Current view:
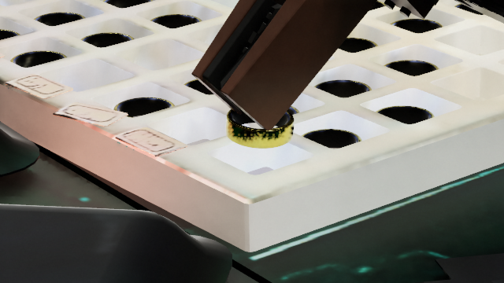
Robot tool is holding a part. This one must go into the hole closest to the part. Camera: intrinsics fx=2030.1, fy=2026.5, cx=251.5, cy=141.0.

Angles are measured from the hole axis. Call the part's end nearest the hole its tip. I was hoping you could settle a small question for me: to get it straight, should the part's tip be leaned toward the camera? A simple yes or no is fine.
Yes

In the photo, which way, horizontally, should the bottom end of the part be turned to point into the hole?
Right
